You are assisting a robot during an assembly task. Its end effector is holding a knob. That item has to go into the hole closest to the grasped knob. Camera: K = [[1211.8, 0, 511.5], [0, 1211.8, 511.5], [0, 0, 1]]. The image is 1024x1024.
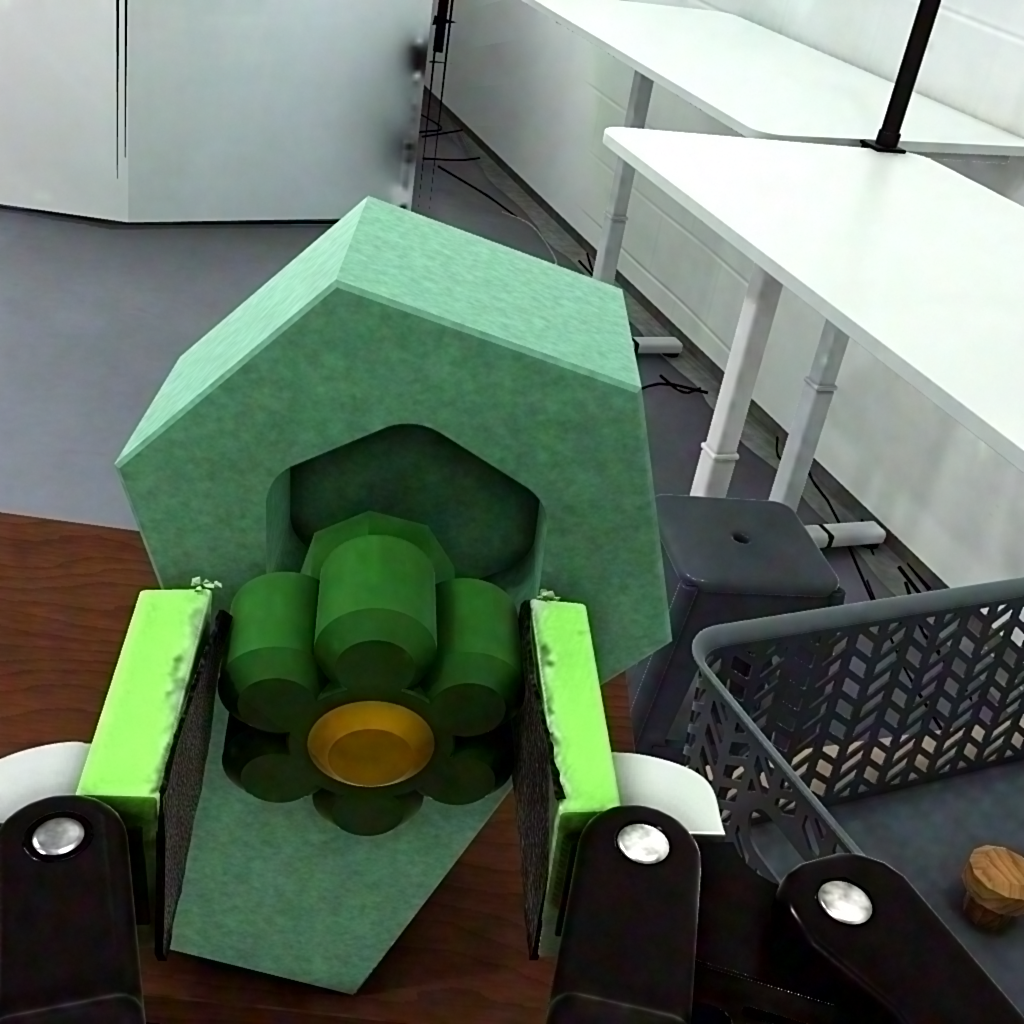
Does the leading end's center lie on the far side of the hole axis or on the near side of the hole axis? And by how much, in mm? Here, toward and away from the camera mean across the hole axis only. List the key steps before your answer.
Leading end at (376, 570), hole at (404, 558)
Gap along the axis ≈ 2.8 mm
Pushed straight in, it lands at (378, 559)
Its miss has a component of 5.3 px to the far side
Scale that way ≈ 5.91 px/mm
Offset = 5.3 / 5.91 = 0.9 mm
Final answer: 0.9 mm to the far side

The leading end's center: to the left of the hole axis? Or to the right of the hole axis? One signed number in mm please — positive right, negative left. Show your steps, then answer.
Leading end at (376, 570), hole at (404, 558)
Gap along the axis ≈ 2.8 mm
Pushed straight in, it lands at (378, 559)
Its miss has a component of 25.2 px left
Scale that way ≈ 7.1 px/mm
Offset = 25.2 / 7.1 = 3.5 mm
Final answer: -3.5

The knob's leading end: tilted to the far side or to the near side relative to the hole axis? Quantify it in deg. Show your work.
Leading end at (376, 570)
30 mm back along its center line: (371, 732)
If it were straight, that would be at (350, 710)
The difference has a component of 20.2 px to the far side
At about 6.45 px/mm, that's 20.2 / 6.45 = 3.1 mm
Its tail end leans asin(3.1 / 30) = 6° that way, so its leading end points to the near side
Final answer: 6° to the near side

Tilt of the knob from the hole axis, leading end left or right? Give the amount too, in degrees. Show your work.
Leading end at (376, 570)
30 mm back along its center line: (371, 732)
If it were straight, that would be at (350, 710)
The difference has a component of 24.9 px right
At about 8.43 px/mm, that's 24.9 / 8.43 = 3.0 mm
Its tail end leans asin(3.0 / 30) = 6° that way, so its leading end points left
Final answer: 6° left

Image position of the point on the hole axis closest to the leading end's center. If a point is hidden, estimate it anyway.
(402, 569)
